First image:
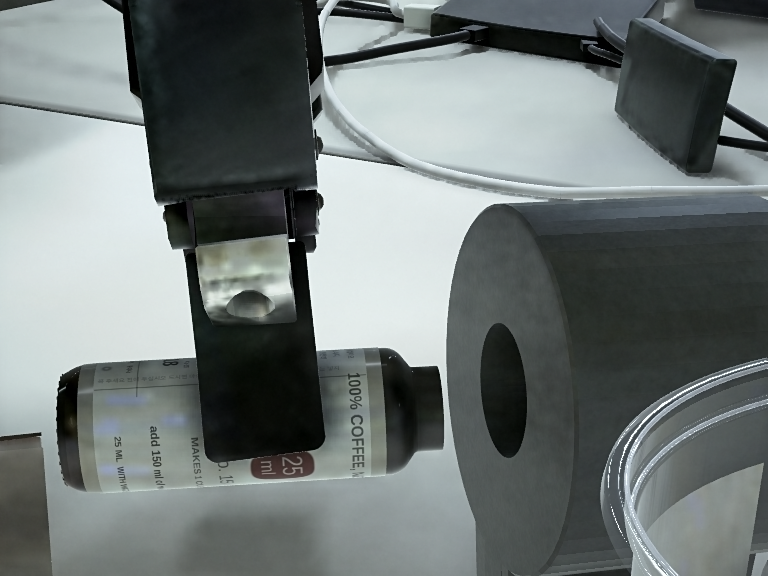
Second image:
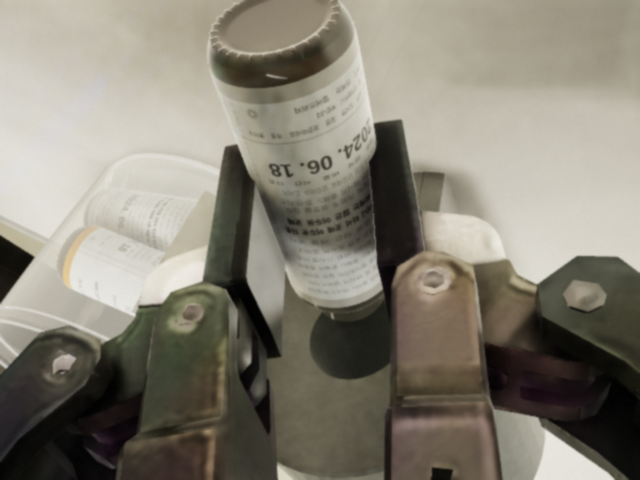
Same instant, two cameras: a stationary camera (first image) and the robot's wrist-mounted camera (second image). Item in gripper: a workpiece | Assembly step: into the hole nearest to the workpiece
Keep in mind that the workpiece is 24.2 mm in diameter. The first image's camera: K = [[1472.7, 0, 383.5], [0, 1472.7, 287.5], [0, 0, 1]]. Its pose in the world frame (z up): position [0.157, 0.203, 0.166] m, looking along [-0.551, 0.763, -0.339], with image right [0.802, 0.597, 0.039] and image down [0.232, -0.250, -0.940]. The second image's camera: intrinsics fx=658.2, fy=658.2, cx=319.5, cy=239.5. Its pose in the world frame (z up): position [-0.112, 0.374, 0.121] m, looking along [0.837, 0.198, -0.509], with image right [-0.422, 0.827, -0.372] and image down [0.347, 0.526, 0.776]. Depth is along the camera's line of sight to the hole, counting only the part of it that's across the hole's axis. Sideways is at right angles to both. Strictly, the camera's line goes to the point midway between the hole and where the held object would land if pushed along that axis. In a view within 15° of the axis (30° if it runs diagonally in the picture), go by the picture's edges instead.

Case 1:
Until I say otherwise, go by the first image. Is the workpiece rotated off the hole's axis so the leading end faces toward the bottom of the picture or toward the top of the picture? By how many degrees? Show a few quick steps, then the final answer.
Leading end at (439, 407)
50 mm back along its center line: (173, 423)
If it were straight, that would be at (174, 429)
The difference has a component of 5.3 px toward the top of the picture
At about 5.47 px/mm, that's 5.3 / 5.47 = 1.0 mm
Its tail end leans asin(1.0 / 50) = 1° that way, so its leading end points toward the bottom of the picture
Answer: down, 1°

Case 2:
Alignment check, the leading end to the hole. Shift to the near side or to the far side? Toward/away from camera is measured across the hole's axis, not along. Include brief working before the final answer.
The first image: leading end at (439, 407), hole at (502, 390)
The second image: leading end at (350, 292), hole at (358, 331)
Let g be the gap along the axis, d the offset away from the first image's camera, and s the offset downward in the first image
s ≈ 2.4 mm
In the first image it looks 12.2 mm out along the axis: 0.94 g + 0.33 d = 12.2
In the second image it looks 3.5 mm across the axis (right is positive): 0.92 d + 0.4 s = 3.5
Solving: g = 12.0 mm, d = 2.8 mm
Answer: near side

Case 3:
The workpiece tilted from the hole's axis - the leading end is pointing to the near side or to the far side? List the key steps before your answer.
If it were straight, the workpiece would be seen about 73° from end-on
It's seen about 84° from end-on
Its tail end leans 84 - 73 = 11° to the far side, so its leading end points to the near side
Answer: near side
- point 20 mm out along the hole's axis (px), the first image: (401, 398)
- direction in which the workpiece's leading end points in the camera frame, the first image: [1.00, -0.05, 0.06]
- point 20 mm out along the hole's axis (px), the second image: (326, 283)
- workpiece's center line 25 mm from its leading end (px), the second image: (329, 219)
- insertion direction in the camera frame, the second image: [0.39, 0.63, 0.67]
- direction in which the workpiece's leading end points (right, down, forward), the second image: [0.20, 0.66, 0.72]
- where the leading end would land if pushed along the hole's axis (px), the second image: (368, 321)
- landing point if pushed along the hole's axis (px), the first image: (498, 403)

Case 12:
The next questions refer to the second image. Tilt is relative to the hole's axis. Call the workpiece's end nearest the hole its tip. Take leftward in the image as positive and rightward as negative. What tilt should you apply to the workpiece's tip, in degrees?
-10°
